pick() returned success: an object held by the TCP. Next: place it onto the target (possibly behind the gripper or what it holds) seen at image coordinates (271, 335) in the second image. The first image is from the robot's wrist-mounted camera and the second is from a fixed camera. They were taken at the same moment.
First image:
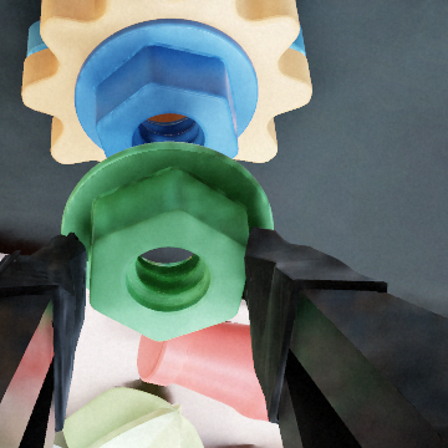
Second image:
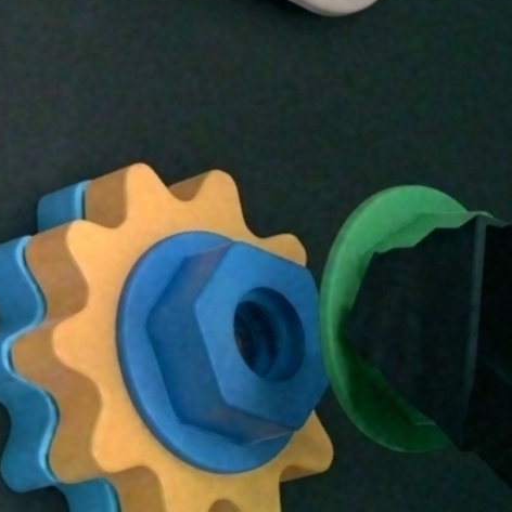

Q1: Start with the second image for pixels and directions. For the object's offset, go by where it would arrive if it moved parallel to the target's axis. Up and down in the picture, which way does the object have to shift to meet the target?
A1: Up
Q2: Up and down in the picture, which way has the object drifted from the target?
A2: Down
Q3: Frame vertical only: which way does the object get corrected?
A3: Toward the top
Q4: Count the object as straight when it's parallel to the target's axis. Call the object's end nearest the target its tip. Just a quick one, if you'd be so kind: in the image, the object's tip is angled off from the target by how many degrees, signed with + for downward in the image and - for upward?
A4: -11°
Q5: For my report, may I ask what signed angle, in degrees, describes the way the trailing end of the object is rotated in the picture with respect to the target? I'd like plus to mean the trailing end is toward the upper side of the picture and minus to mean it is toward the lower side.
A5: -11°
